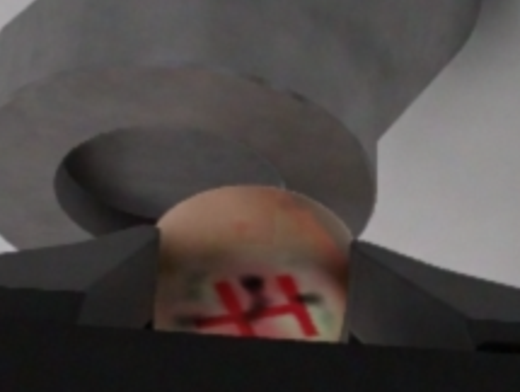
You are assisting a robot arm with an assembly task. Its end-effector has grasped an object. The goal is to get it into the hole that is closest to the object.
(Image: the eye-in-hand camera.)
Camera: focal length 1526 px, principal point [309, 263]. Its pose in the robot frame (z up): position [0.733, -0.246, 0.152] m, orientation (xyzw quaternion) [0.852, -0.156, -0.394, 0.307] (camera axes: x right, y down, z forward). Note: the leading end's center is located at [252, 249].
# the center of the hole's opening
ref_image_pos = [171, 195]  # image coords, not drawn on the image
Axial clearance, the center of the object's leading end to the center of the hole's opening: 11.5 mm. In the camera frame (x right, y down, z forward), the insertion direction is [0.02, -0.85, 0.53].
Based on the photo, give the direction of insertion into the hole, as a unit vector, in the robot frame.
[-0.37, 0.43, -0.82]
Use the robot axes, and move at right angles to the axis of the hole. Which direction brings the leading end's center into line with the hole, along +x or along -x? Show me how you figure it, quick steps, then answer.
Move right ≈ -11.0 mm, along [0.59, -0.58, -0.56]
Move farther from the camera ≈ 6.2 mm, along [-0.72, -0.69, -0.03]
x: -11.0 × 0.59 + 6.2 × -0.72 = -11.0 mm
Answer: -x
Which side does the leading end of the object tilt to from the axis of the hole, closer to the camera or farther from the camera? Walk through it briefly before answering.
Leading end at [252, 249]
10 mm back along its center line: [250, 312]
If it were straight, that would be at [249, 317]
The difference has a component of 5.3 px closer to the camera
At about 4.1 px/mm, that's 5.3 / 4.1 = 1.3 mm
Its tail end leans asin(1.3 / 10) = 7° that way, so its leading end points farther from the camera
Answer: farther
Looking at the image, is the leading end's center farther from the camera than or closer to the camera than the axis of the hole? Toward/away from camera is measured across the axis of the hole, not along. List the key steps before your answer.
Leading end at [252, 249], hole at [171, 195]
Gap along the axis ≈ 11.5 mm
Pushed straight in, it lands at [256, 174]
Its miss has a component of 27.0 px closer to the camera
Scale that way ≈ 4.34 px/mm
Offset = 27.0 / 4.34 = 6.2 mm
Answer: closer
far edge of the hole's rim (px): [169, 257]
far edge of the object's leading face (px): [246, 312]
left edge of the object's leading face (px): [148, 242]
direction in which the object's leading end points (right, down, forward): [0.01, -0.77, 0.63]
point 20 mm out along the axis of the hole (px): [160, 326]
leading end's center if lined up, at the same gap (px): [165, 269]
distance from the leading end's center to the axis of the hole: 12.6 mm
